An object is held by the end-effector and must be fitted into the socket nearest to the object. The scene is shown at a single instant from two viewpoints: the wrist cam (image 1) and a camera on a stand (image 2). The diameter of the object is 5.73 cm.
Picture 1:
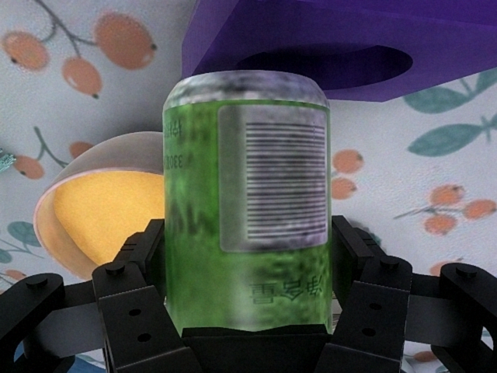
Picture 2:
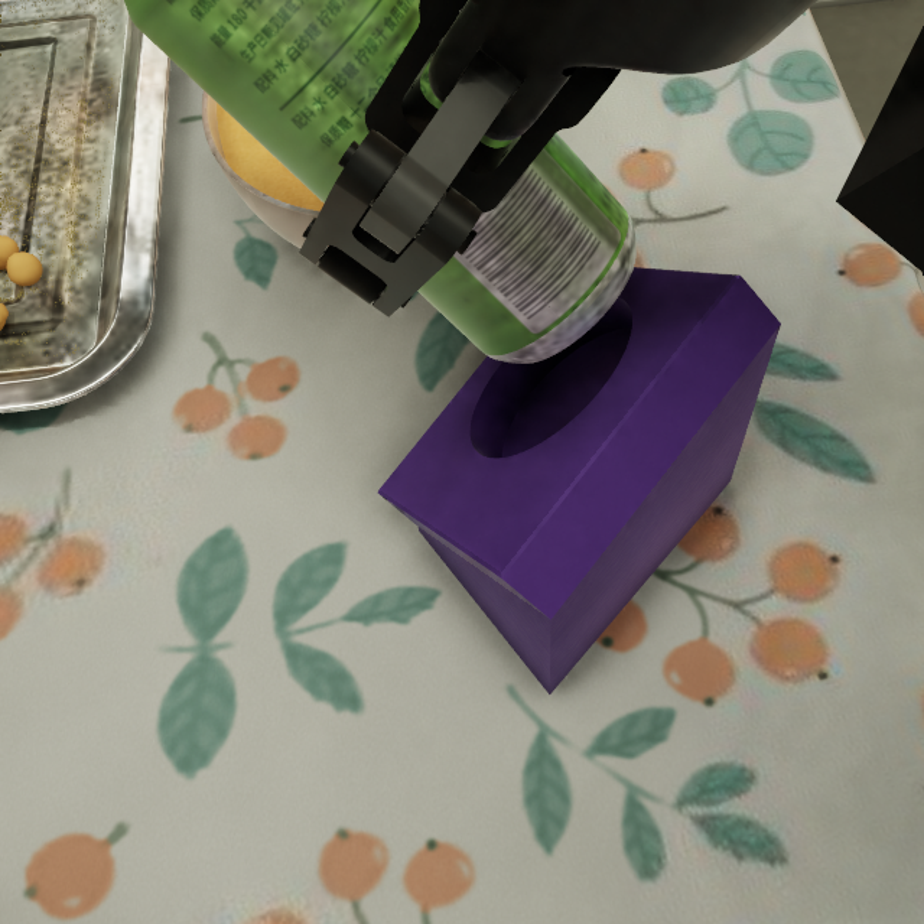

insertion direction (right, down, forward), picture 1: [-0.01, -1.00, -0.01]
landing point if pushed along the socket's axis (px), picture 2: x=580, y=310
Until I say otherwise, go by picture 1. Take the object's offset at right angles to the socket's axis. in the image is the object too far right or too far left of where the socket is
too far left
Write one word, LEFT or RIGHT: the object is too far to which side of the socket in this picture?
LEFT
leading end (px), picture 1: x=246, y=87
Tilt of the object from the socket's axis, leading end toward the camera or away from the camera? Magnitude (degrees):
toward, 1°
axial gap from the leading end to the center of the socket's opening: 4.6 mm
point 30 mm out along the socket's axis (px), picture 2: x=477, y=304
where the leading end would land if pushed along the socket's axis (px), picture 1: x=246, y=74
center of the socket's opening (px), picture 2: x=547, y=374
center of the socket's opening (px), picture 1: x=319, y=71
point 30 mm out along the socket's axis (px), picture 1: x=319, y=159
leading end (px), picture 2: x=570, y=299
